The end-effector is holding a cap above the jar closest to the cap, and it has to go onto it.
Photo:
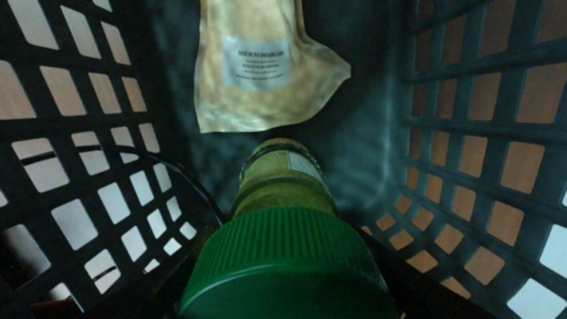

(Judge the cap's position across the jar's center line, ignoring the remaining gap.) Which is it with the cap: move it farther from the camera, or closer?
Move it farther from the camera, 4 mm.
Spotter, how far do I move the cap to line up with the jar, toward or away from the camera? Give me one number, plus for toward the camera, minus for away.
-4 mm
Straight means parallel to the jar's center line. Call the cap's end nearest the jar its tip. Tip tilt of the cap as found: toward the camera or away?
As found, the tip is tilted 6° toward the camera.
